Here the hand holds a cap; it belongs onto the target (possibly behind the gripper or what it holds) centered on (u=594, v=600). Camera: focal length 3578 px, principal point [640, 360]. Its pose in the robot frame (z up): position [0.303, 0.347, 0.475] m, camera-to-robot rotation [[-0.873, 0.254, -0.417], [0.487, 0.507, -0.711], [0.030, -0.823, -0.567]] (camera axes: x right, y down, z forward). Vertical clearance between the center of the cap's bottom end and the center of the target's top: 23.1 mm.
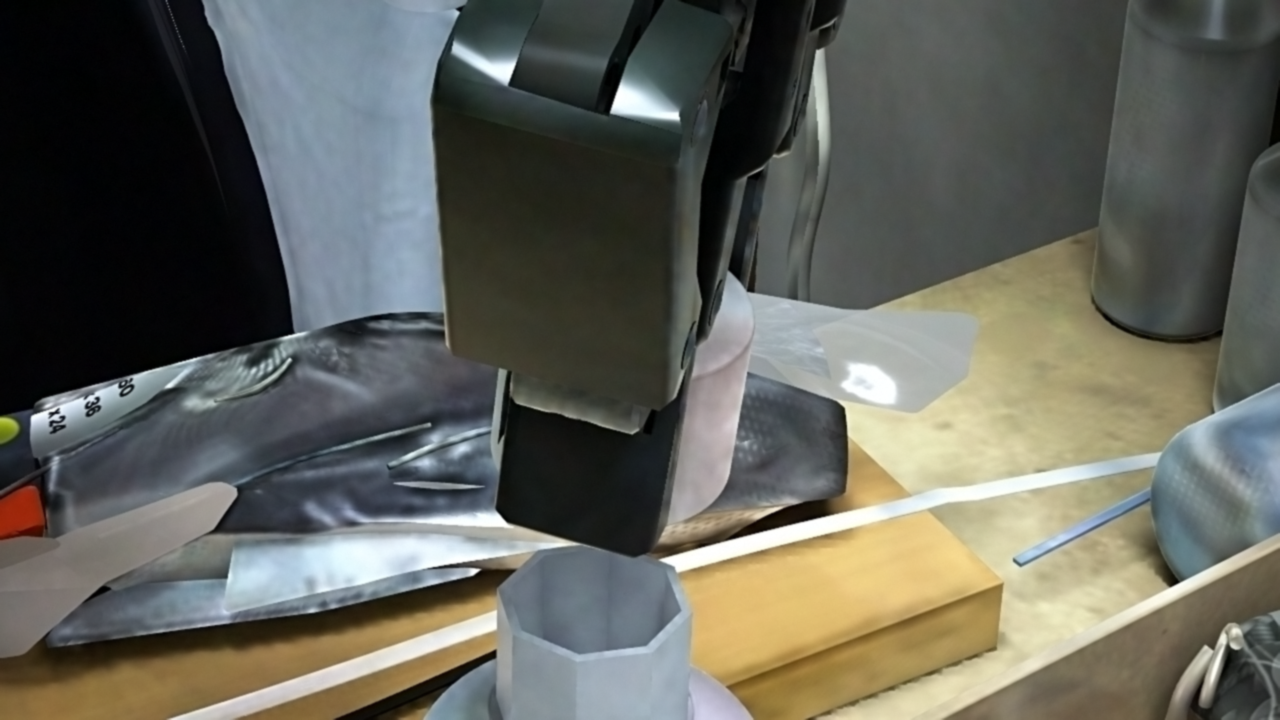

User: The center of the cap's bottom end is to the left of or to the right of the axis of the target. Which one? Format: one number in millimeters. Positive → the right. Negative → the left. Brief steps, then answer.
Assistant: Bottom at [610, 453], target at [594, 600]
Gap along the axis ≈ 23.1 mm
Pushed straight on, it lands at [606, 589]
Its miss has a component of 11.3 px to the right
Scale that way ≈ 7.29 px/mm
Offset = 11.3 / 7.29 = 1.6 mm
Final answer: 1.6
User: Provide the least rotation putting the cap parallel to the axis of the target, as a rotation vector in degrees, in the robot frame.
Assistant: [5, 3, 0]
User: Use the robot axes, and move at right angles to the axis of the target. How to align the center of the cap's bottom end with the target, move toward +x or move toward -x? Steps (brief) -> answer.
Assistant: Move to the right ≈ -1.6 mm, along [-0.87, 0.50, 0.00]
Move away from the viewer ≈ -2.4 mm, along [-0.50, -0.87, 0.00]
x: -1.6 × -0.87 + -2.4 × -0.5 = 2.6 mm
Final answer: +x
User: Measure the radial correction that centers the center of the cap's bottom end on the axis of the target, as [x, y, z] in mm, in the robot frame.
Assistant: [2.5, 1.3, 0.0]
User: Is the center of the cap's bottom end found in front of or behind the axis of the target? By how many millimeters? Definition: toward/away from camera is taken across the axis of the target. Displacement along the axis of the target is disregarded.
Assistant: behind, 2.4 mm
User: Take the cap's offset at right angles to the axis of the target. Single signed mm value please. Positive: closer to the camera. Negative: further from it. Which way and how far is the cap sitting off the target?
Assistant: -2.4
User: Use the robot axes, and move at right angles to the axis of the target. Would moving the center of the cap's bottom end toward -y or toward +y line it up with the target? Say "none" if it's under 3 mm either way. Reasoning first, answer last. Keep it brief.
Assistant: Move to the right ≈ -1.6 mm, along [-0.87, 0.50, 0.00]
Move away from the viewer ≈ -2.4 mm, along [-0.50, -0.87, 0.00]
y: -1.6 × 0.5 + -2.4 × -0.87 = 1.3 mm
Final answer: none
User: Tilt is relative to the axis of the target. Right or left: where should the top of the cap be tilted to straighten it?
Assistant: left
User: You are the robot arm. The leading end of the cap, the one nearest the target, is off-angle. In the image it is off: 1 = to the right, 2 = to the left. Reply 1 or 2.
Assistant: 2
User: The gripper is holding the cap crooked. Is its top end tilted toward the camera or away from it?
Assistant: toward
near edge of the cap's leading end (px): [607, 531]
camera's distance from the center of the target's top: 49.1 cm
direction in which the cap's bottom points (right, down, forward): [-0.12, 0.79, 0.60]
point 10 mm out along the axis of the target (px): [596, 542]
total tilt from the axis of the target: 6°
